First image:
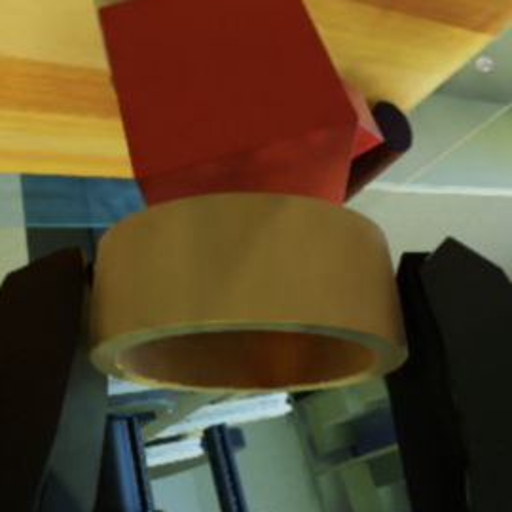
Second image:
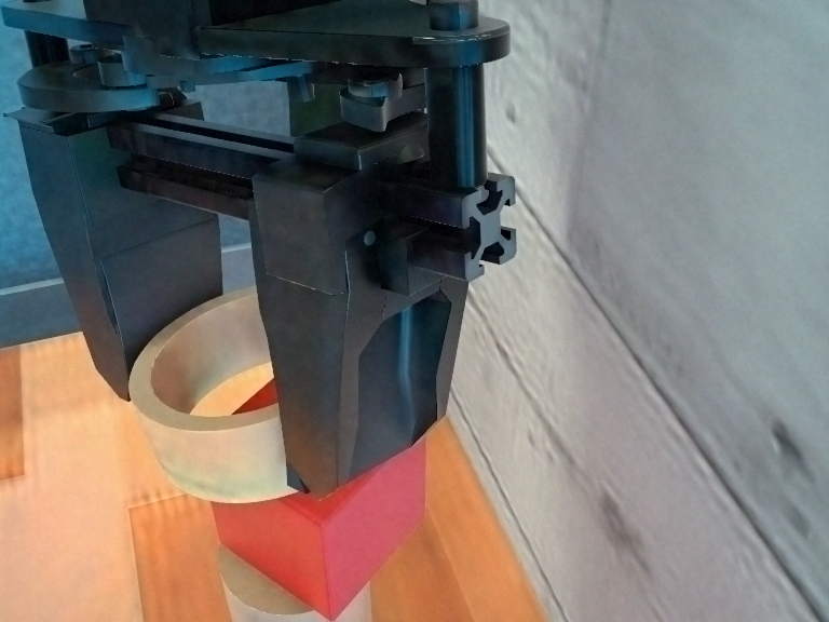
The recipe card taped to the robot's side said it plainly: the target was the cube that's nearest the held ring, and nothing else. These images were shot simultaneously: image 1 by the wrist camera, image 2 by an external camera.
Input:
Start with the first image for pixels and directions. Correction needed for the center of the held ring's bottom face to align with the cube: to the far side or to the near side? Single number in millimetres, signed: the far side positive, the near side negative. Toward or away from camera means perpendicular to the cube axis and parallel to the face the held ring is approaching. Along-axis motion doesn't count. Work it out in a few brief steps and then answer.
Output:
The first image: leading end at [240, 254], cube at [252, 199]
The second image: leading end at [274, 417], cube at [313, 429]
Let g be the gap along the axis, d the offset away from the first image's camera, and s the offset to the right in the first image
s ≈ -4.1 mm
In the first image it looks 6.9 mm out along the axis: 0.92 g + 0.4 d + 0.01 s = 6.9
In the second image it looks 2.9 mm out along the axis: 0.65 g - 0.57 d - 0.5 s = 2.9
Solving: g = 5.5 mm, d = 4.8 mm
=> -4.8
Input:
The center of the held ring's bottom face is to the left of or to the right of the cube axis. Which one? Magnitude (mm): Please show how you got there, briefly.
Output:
Leading end at [240, 254], cube at [252, 199]
Gap along the axis ≈ 5.5 mm
Pushed straight on, it lands at [229, 220]
Its miss has a component of 28.4 px left
Scale that way ≈ 6.87 px/mm
Offset = 28.4 / 6.87 = 4.1 mm
=> 4.1 mm left
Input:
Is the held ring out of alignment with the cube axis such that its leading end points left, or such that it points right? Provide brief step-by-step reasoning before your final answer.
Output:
Leading end at [240, 254]
10 mm back along its center line: [243, 326]
If it were straight, that would be at [261, 324]
The difference has a component of 17.8 px left
At about 7.42 px/mm, that's 17.8 / 7.42 = 2.4 mm
Its back end leans asin(2.4 / 10) = 14° that way, so its leading end points right
=> Right
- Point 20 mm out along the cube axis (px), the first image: [300, 341]
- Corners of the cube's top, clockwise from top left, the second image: [194, 442], [305, 347], [429, 415], [322, 527]
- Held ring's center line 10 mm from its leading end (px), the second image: [258, 371]
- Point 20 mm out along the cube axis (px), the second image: [304, 349]
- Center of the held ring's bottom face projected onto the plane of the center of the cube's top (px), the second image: [278, 437]
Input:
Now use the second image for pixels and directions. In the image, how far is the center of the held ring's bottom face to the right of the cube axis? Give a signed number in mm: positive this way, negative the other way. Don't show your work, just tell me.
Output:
-6.3
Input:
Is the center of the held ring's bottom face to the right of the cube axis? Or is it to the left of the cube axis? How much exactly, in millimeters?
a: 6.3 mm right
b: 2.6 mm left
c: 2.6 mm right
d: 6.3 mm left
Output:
d
